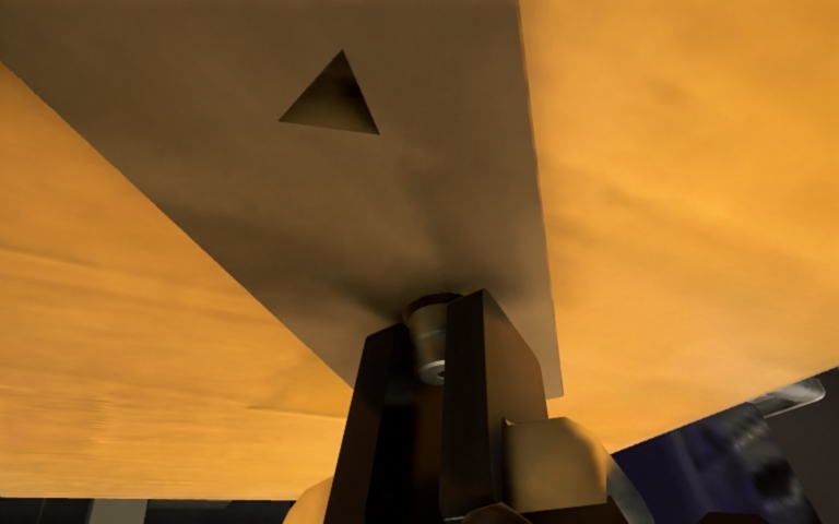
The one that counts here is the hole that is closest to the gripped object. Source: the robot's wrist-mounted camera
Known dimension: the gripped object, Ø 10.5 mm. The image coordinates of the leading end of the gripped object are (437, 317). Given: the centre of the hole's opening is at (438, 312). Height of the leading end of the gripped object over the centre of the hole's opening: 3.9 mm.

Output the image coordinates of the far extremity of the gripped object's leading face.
(440, 331)
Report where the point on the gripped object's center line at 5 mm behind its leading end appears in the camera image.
(441, 342)
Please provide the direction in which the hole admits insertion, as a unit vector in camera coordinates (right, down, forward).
[-0.11, -0.81, 0.58]
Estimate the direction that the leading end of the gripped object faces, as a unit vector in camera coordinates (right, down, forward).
[-0.09, -0.80, 0.59]
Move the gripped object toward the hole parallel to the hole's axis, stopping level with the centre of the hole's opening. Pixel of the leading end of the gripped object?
(435, 299)
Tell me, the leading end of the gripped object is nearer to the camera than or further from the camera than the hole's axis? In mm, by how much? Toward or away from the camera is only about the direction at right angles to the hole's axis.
nearer, 5.0 mm
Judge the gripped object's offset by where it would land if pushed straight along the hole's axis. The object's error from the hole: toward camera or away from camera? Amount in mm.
Toward camera, 5.0 mm.
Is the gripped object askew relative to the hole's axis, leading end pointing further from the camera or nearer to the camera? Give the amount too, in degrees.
further, 1°
